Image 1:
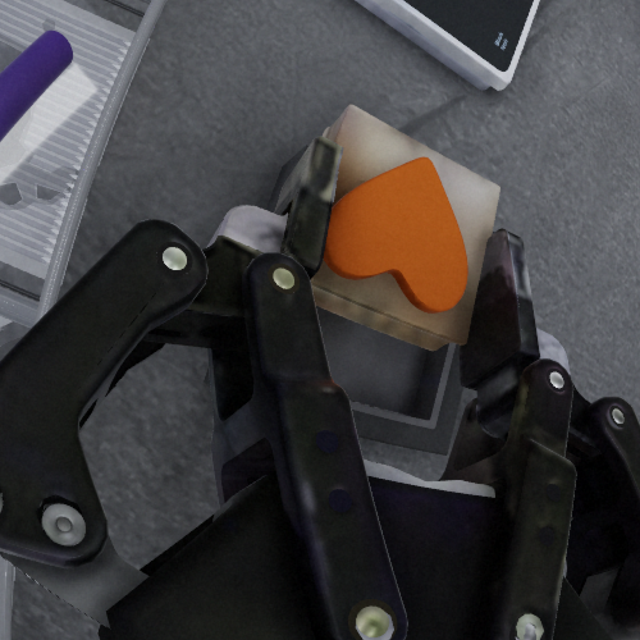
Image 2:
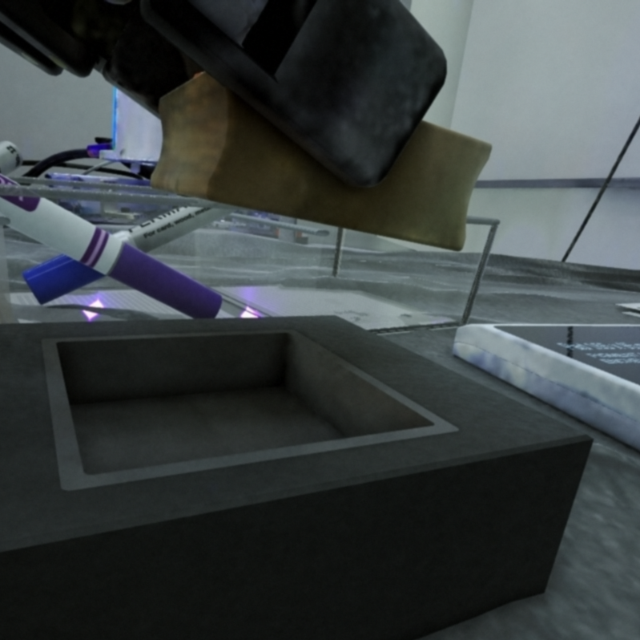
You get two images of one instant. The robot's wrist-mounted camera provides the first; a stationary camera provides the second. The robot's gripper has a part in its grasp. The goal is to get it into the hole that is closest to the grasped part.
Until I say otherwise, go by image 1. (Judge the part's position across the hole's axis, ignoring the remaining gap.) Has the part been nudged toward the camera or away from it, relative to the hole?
Toward it

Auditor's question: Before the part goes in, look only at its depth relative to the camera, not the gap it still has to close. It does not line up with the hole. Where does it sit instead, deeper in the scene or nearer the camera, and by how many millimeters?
Nearer the camera, 9 mm
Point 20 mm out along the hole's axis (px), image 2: (228, 260)
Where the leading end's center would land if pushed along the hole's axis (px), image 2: (279, 341)
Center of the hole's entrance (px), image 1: (378, 329)
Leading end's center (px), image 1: (375, 241)
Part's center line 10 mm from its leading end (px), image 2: (299, 164)
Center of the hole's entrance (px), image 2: (223, 378)
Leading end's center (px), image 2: (290, 216)

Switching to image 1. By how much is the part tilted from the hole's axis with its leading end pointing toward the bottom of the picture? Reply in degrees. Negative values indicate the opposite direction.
+6

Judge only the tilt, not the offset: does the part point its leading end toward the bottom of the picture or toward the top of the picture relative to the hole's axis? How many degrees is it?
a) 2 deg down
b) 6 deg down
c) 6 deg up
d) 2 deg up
b
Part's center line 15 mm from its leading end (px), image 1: (402, 227)

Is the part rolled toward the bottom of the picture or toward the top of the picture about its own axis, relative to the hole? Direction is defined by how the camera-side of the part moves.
Up

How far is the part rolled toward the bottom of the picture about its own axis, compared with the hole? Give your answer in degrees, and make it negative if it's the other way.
-3
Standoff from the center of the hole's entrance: 26 mm
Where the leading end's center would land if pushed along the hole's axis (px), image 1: (342, 251)

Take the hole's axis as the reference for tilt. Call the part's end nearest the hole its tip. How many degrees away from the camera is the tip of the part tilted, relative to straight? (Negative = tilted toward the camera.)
-3°

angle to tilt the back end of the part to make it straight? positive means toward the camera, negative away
+3°

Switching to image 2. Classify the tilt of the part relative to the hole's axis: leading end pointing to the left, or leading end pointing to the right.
Left

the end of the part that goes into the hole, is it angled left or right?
left
